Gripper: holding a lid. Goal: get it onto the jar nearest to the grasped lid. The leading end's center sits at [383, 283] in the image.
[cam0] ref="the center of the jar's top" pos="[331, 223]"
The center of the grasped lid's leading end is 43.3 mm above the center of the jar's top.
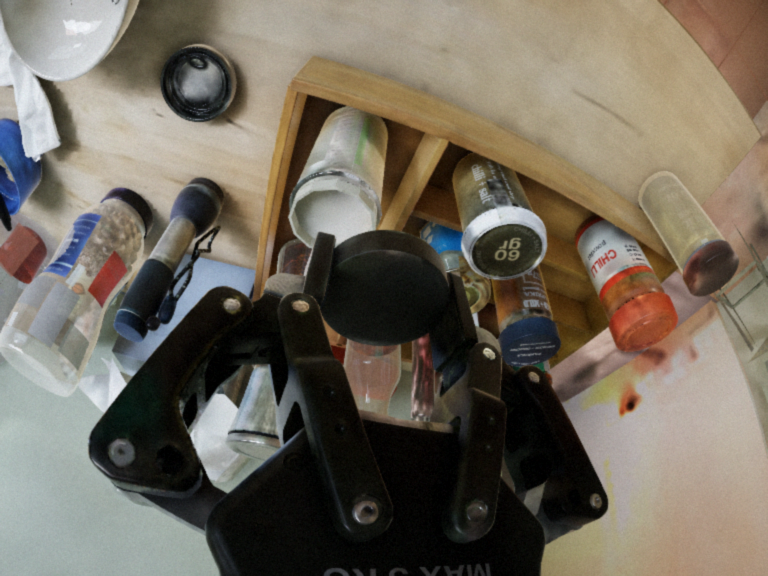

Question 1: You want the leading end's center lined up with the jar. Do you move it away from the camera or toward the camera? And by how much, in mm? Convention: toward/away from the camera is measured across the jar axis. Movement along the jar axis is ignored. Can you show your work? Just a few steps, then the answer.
Leading end at [383, 283], jar at [331, 223]
Gap along the axis ≈ 43.3 mm
Pushed straight on, it lands at [388, 215]
Its miss has a component of 16.7 px toward the camera
Scale that way ≈ 1.58 px/mm
Offset = 16.7 / 1.58 = 10.6 mm
Answer: 10.6 mm away

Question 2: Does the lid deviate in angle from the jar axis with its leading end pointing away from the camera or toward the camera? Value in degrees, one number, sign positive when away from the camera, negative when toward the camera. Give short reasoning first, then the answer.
Leading end at [383, 283]
10 mm back along its center line: [384, 300]
If it were straight, that would be at [382, 303]
The difference has a component of 2.4 px toward the camera
At about 1.66 px/mm, that's 2.4 / 1.66 = 1.4 mm
Its tail end leans asin(1.4 / 10) = 8° that way, so its leading end points away from the camera
Answer: 8

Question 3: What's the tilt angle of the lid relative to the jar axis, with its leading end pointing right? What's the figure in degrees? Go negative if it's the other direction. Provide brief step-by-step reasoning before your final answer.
Leading end at [383, 283]
10 mm back along its center line: [384, 300]
If it were straight, that would be at [382, 303]
The difference has a component of 1.3 px right
At about 2.65 px/mm, that's 1.3 / 2.65 = 0.5 mm
Its tail end leans asin(0.5 / 10) = 3° that way, so its leading end points left
Answer: -3

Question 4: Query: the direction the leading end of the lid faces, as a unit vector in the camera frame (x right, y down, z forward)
[-0.02, -0.67, 0.75]

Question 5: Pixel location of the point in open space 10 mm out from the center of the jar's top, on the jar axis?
[328, 236]

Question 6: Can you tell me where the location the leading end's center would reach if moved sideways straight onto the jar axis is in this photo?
[316, 290]
